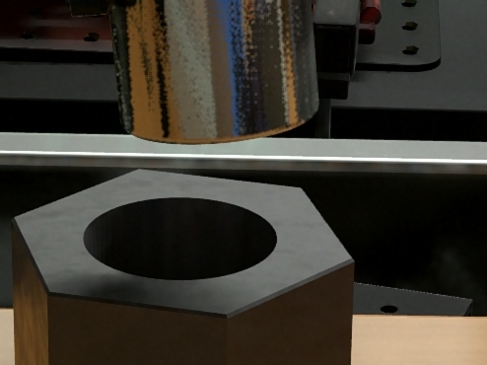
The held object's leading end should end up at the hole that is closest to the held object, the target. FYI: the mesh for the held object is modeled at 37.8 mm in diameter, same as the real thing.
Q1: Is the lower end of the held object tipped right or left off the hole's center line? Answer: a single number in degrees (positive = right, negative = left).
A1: 5.5

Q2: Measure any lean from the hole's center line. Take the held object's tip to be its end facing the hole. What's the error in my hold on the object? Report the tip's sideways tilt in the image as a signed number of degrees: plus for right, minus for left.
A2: 5.5°

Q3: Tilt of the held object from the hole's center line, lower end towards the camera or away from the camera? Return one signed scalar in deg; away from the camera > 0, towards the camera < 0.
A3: -7.6

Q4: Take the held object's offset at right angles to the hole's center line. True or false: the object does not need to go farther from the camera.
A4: False

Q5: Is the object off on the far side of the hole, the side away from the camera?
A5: No
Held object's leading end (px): [220, 118]
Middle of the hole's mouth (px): [180, 237]
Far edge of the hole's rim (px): [181, 197]
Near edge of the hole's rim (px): [179, 280]
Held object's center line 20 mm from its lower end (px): [210, 15]
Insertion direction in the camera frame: [-0.01, 0.90, 0.44]
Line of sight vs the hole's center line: 64.8°
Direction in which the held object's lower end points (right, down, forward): [0.08, 0.94, 0.32]
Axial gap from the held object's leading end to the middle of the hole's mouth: 31 mm
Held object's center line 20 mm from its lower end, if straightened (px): [221, 19]
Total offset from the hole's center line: 15 mm
